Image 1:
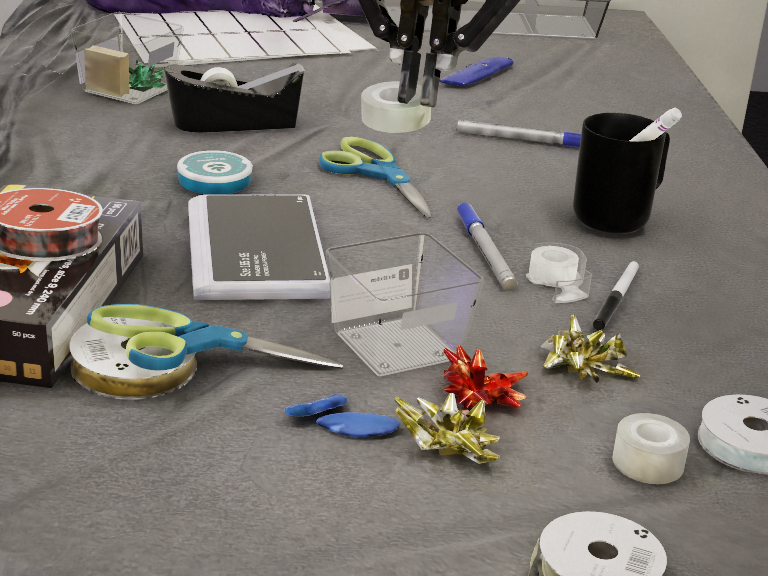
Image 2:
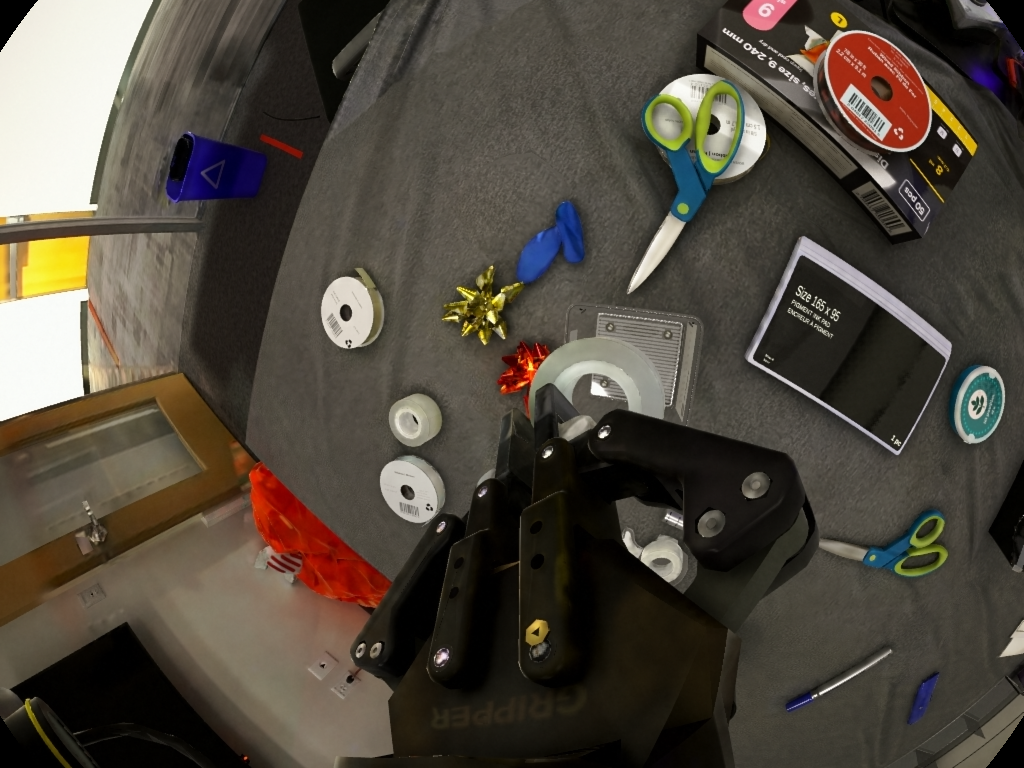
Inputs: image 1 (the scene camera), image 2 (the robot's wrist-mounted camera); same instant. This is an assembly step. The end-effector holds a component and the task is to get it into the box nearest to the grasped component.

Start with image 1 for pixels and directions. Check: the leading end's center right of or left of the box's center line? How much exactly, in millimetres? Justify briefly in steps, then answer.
Leading end at (396, 118), box at (404, 264)
Gap along the axis ≈ 128.4 mm
Pushed straight in, it lands at (385, 268)
Its miss has a component of 18.6 px left
Scale that way ≈ 1.23 px/mm
Offset = 18.6 / 1.23 = 15.1 mm
Answer: 15.1 mm left

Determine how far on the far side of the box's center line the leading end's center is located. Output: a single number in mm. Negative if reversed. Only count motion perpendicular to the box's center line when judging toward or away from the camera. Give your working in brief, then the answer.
Image 1: leading end at (396, 118), box at (404, 264)
Image 2: leading end at (602, 400), box at (627, 377)
Let g be the gap along the axis, d the offset away from image 1's camera, and s the offset to the right in image 1
s ≈ -15.1 mm
In image 1 it looks 110.6 mm out along the axis: 0.9 g + 0.45 d = 110.6
In image 2 it looks -5.9 mm across the axis (right is positive): 0.97 d - 0.24 s = -5.9
Solving: g = 127.8 mm, d = -9.8 mm
Answer: -9.8

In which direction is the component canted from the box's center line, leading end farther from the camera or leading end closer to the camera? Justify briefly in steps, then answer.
If it were straight, the component would be seen about 70° from end-on
It's seen about 66° from end-on
Its rear end leans 70 - 66 = 4° closer to the camera, so its leading end points farther from the camera
Answer: farther
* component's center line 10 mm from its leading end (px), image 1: (396, 106)
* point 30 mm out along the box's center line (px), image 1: (406, 231)
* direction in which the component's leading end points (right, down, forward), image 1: [0.01, 0.85, 0.52]
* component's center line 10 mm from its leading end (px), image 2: (598, 404)
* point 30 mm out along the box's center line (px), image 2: (623, 387)
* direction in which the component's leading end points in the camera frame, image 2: [0.37, -0.13, 0.92]
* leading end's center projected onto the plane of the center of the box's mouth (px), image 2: (629, 353)
